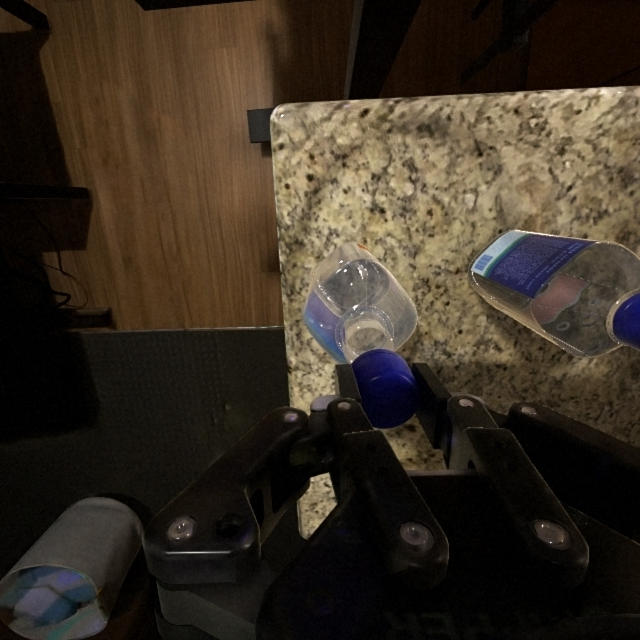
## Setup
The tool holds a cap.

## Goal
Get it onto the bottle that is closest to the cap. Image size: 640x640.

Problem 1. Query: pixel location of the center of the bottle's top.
(368, 348)
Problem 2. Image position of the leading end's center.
(377, 377)
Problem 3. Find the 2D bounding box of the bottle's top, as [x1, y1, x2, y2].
[343, 324, 393, 371]
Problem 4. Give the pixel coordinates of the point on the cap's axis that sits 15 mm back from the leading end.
(384, 394)
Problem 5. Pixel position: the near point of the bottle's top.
(361, 325)
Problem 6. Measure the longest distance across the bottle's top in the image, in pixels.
51
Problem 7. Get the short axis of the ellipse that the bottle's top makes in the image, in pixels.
46
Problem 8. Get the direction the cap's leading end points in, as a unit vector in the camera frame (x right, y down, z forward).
[-0.03, -0.34, 0.94]
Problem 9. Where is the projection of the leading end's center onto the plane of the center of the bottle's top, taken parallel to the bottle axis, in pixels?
(375, 369)
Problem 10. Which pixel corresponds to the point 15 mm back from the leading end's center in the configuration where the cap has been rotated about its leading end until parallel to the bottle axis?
(382, 392)
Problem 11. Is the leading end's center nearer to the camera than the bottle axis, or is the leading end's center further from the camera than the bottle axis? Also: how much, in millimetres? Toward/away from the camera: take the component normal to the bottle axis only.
12.2 mm further
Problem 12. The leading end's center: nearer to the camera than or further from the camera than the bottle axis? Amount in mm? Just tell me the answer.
12.2 mm further
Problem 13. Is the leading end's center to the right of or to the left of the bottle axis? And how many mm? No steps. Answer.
0.8 mm right
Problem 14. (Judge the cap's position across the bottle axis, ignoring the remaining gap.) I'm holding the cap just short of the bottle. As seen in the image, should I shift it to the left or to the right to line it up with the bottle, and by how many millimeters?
To the left, 0.8 mm
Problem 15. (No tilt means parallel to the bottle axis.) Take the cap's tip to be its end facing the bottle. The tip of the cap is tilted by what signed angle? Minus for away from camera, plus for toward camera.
+3°
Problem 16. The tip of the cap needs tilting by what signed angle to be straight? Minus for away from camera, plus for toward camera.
-3°
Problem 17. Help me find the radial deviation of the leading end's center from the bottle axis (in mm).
12.2
